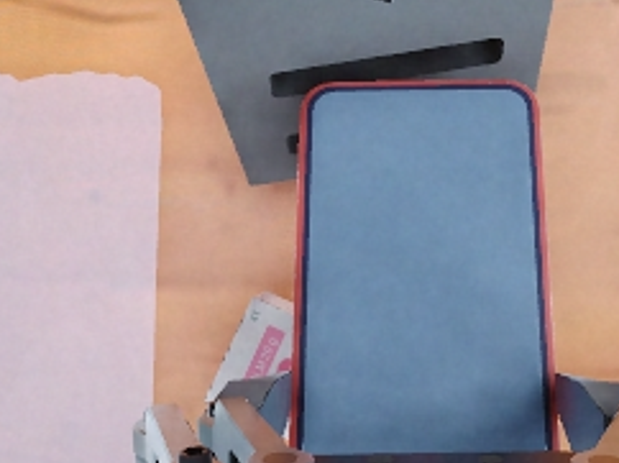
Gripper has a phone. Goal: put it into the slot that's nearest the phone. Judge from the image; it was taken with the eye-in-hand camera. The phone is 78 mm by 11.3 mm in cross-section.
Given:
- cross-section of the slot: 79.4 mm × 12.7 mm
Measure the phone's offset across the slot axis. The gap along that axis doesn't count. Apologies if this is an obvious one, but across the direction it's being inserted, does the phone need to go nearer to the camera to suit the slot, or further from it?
nearer
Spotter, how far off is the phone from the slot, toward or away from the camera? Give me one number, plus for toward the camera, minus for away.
-3.5 mm
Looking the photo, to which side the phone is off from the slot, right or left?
Right
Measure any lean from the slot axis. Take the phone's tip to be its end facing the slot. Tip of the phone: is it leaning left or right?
Right.
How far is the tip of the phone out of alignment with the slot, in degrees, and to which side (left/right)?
11 degrees, right
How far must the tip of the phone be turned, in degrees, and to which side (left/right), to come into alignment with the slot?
11 degrees, left
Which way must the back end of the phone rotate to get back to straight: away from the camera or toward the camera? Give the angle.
Toward the camera, 11°
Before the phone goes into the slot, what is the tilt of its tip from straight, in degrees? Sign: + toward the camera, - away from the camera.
+11°
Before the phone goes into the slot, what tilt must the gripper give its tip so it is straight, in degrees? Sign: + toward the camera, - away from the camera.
-11°
